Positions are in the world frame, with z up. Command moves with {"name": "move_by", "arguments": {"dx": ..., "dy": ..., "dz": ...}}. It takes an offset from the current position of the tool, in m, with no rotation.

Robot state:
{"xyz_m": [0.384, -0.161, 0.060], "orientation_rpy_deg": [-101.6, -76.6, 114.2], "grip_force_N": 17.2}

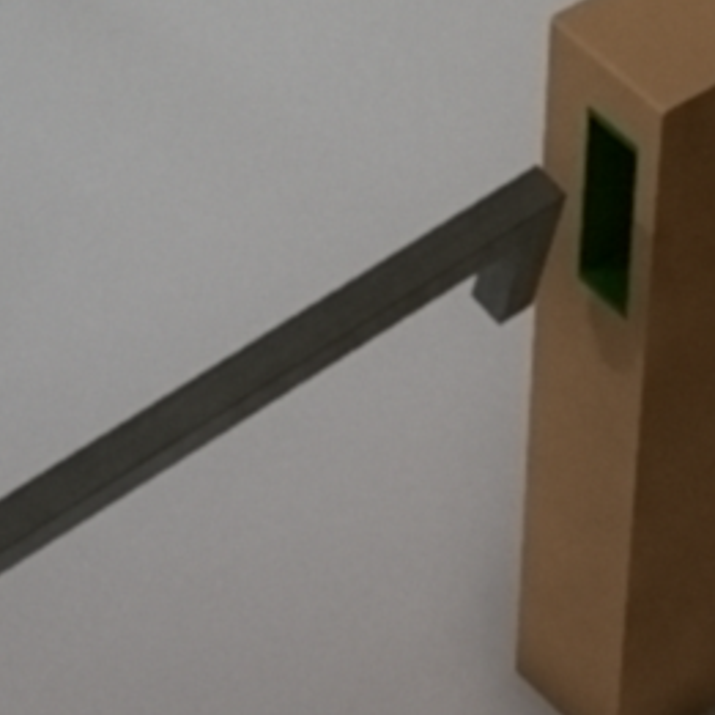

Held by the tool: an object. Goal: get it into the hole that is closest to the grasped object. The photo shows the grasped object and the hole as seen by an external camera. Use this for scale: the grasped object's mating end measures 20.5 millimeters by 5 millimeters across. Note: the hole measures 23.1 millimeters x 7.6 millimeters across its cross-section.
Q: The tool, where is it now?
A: [0.384, -0.161, 0.060]
